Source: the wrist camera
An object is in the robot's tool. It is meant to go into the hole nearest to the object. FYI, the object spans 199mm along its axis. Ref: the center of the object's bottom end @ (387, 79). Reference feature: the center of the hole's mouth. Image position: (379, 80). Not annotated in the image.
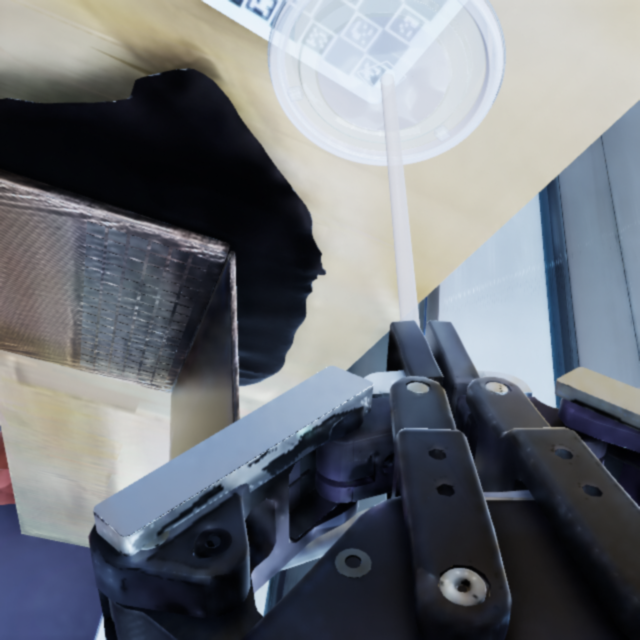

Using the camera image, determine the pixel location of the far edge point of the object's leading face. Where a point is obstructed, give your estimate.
(386, 85)

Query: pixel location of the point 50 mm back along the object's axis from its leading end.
(394, 161)

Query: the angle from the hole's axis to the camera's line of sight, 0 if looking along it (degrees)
35°

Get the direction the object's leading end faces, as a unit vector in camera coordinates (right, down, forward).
[0.00, -0.84, 0.54]

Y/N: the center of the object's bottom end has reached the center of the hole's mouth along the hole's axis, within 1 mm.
no

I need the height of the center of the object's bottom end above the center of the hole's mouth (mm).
4.2 mm

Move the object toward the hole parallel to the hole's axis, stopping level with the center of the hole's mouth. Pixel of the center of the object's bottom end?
(387, 73)

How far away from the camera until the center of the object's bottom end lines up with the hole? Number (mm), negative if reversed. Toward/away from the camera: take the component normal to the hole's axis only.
3.6

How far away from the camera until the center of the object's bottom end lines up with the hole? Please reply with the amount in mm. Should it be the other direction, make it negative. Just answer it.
3.6

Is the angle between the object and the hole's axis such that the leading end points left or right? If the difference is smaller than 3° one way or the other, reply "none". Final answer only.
left

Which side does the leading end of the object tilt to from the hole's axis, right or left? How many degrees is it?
left, 7°

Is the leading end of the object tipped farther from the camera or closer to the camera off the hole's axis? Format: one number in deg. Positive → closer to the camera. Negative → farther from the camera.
0
